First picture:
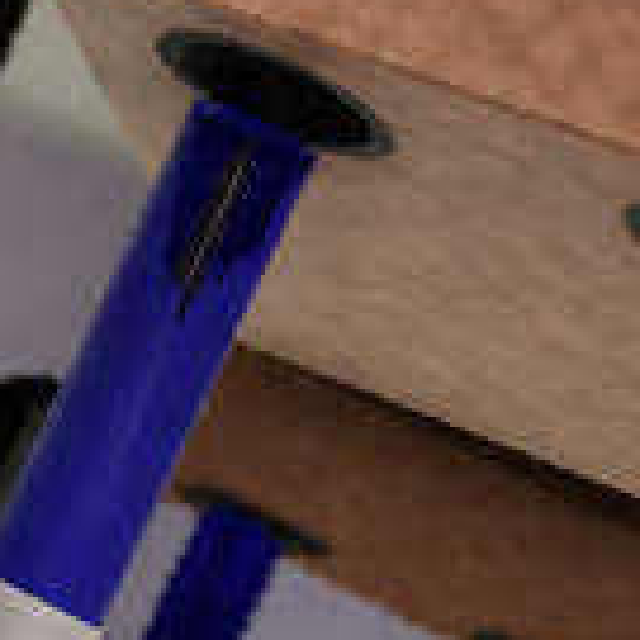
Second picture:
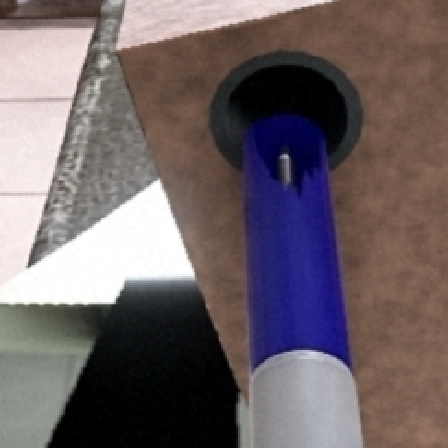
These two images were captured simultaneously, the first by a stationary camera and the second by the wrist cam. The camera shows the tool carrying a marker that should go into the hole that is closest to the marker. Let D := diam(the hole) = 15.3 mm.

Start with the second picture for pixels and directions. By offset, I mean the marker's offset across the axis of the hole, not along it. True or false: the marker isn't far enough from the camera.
False
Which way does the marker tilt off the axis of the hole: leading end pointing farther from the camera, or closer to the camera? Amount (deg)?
8° closer
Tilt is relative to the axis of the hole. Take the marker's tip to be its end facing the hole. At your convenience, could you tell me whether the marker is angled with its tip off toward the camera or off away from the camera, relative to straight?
Toward
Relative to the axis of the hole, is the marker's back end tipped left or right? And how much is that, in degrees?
1° left
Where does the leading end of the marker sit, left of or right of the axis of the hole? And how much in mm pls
0.5 mm left
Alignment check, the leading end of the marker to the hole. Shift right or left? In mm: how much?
0.5 mm right
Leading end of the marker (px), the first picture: (256, 127)
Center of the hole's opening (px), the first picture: (274, 95)
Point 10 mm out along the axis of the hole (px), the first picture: (219, 213)
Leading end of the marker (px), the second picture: (284, 144)
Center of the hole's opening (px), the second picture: (286, 119)
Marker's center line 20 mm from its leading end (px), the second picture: (291, 255)
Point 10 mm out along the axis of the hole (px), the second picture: (290, 160)
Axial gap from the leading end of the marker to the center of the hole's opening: 2.2 mm
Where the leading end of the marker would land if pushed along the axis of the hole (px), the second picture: (283, 135)
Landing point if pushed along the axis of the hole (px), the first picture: (268, 102)
